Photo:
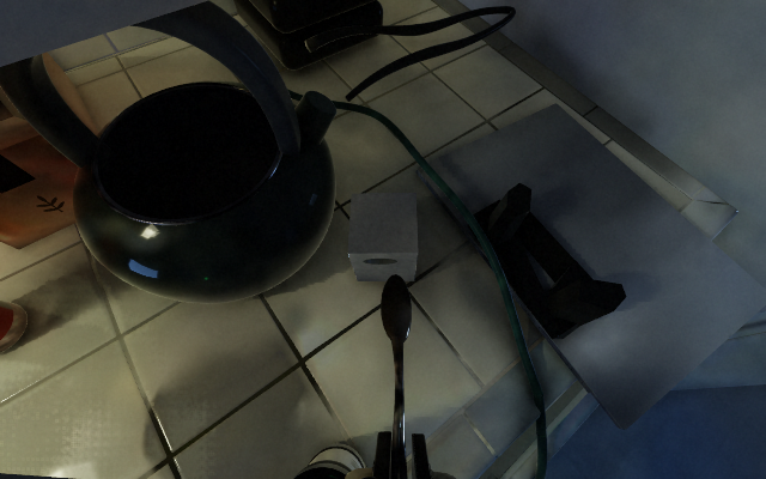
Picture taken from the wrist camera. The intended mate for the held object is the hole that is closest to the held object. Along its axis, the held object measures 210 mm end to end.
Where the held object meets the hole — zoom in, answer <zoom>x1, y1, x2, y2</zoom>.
<zoom>300, 200, 470, 370</zoom>
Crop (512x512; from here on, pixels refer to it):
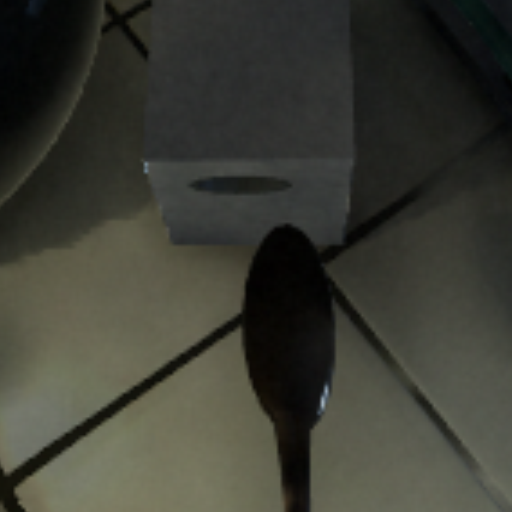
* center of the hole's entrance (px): (240, 185)
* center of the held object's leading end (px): (286, 224)
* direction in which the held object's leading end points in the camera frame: [0.00, -0.71, 0.70]
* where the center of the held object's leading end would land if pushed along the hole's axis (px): (285, 179)
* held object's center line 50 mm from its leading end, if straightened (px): (287, 422)
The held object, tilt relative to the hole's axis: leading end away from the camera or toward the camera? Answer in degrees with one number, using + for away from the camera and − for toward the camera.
18.2
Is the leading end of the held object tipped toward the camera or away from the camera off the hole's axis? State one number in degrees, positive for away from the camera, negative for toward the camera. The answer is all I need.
18.2
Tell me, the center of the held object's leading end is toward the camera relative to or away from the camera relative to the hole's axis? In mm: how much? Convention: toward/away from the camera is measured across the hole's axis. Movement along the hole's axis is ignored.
Hard to tell from this view: probably between 8.0 mm toward and 3.0 mm away. A closer look or another angle would help.
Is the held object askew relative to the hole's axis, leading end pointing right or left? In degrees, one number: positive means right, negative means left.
-0.5
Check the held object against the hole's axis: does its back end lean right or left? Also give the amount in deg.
right, 0.5 degrees
